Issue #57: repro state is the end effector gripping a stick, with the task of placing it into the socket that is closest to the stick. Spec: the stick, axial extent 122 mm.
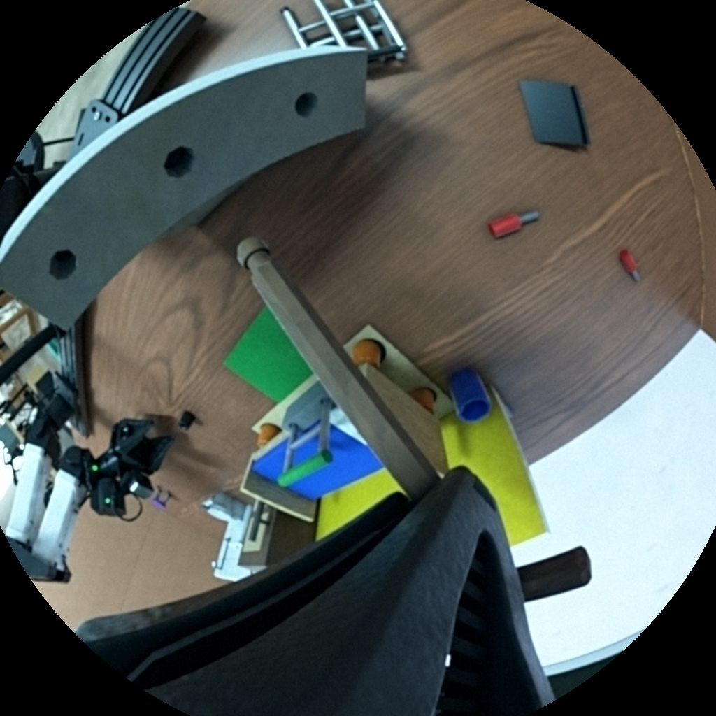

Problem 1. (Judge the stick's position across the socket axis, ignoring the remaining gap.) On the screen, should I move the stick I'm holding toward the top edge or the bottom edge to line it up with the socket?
top

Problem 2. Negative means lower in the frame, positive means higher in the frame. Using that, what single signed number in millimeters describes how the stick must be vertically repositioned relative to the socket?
+6 mm

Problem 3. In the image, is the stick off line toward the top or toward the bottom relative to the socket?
Toward the bottom

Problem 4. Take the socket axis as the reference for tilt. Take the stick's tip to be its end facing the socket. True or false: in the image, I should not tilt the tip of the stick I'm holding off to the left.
False

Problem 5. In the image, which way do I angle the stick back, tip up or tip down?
Tip down

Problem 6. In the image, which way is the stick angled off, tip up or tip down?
Tip up
